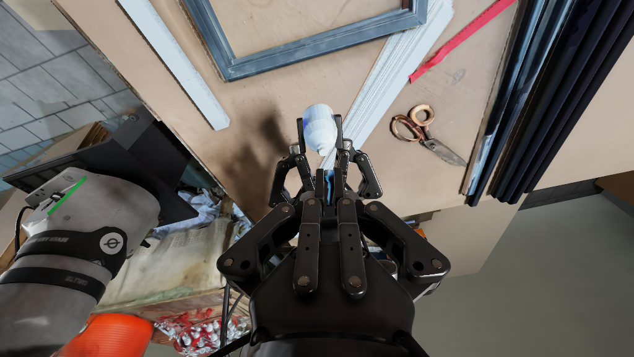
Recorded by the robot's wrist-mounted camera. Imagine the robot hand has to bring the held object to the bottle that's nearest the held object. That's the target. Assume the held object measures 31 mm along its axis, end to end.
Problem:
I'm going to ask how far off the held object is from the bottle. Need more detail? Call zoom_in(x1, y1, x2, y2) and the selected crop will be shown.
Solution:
zoom_in(280, 110, 380, 210)
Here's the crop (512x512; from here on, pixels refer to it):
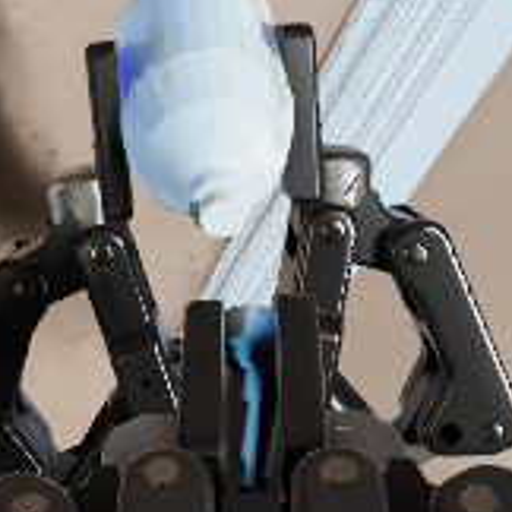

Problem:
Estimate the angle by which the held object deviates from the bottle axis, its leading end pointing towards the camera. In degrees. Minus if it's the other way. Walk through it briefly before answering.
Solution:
If it were straight, the held object would be seen about 44° from end-on
It's seen about 57° from end-on
Its back end leans 57 - 44 = 13° further from the camera, so its leading end points nearer to the camera
Answer: +13

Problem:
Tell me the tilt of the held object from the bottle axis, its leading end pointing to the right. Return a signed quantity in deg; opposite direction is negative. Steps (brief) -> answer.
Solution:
Leading end at (250, 325)
30 mm back along its center line: (243, 480)
If it were straight, that would be at (272, 455)
The difference has a component of 33.0 px to the left
At about 6.28 px/mm, that's 33.0 / 6.28 = 5.3 mm
Its back end leans asin(5.3 / 30) = 10° that way, so its leading end points to the right
Answer: +10

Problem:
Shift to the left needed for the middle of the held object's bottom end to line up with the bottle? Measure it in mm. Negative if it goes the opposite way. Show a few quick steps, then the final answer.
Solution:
Leading end at (250, 325), bottle at (223, 219)
Gap along the axis ≈ 30.9 mm
Pushed straight on, it lands at (231, 217)
Its miss has a component of 8.3 px to the right
Scale that way ≈ 5.12 px/mm
Offset = 8.3 / 5.12 = 1.6 mm
Answer: +1.6

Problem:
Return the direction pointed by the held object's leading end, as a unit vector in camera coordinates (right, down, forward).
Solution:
[0.06, -0.85, 0.53]

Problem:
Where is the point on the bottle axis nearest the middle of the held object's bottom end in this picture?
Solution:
(241, 326)
